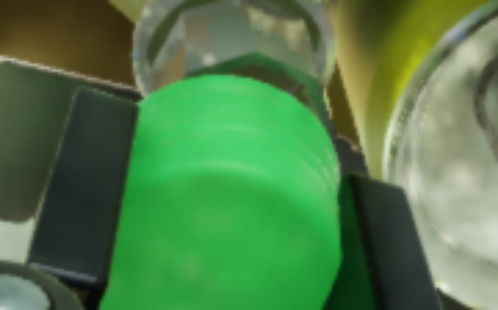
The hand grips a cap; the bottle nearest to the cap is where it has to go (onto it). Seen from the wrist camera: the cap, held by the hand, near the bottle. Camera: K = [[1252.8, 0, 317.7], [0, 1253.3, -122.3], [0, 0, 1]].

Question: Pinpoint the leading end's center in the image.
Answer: [222, 168]
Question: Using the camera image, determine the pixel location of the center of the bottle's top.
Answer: [246, 132]
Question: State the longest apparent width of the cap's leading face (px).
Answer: 229 px
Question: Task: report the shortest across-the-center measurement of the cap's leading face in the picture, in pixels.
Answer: 192 px
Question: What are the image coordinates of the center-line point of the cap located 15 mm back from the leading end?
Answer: [214, 255]
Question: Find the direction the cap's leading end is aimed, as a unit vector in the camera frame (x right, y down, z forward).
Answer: [-0.02, -0.37, 0.93]
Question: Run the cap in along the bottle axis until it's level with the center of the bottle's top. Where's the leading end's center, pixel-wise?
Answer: [220, 152]
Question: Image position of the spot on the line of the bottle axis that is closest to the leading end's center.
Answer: [248, 147]
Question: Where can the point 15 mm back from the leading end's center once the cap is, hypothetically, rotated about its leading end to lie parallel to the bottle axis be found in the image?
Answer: [231, 255]
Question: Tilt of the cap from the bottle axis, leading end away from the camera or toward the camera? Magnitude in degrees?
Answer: away, 1°
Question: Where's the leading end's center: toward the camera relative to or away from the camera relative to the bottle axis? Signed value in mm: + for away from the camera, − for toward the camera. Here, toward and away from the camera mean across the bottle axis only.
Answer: 2
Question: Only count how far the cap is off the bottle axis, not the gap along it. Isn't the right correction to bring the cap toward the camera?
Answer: Yes
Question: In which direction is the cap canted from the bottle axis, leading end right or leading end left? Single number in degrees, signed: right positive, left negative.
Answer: 6
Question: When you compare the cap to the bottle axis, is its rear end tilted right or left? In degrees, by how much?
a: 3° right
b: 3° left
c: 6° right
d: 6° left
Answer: d
